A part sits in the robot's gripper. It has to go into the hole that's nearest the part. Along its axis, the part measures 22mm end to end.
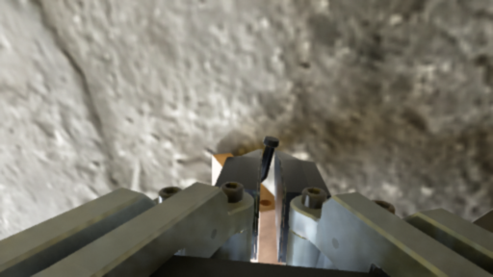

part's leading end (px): (260, 182)
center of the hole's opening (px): (265, 202)
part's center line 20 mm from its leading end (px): (271, 142)
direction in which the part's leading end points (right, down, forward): [-0.21, 0.93, 0.30]
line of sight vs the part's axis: 65°
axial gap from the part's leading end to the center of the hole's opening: 4.9 mm
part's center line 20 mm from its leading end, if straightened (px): (262, 141)
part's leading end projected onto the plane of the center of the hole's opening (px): (260, 191)
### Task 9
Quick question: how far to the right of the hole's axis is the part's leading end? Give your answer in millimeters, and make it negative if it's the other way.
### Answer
-2.6
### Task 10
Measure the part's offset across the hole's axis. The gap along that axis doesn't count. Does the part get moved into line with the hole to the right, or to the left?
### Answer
right
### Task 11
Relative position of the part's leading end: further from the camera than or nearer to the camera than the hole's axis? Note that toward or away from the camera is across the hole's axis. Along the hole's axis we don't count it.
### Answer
further
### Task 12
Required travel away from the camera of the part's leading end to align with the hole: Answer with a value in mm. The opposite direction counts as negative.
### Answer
-10.2
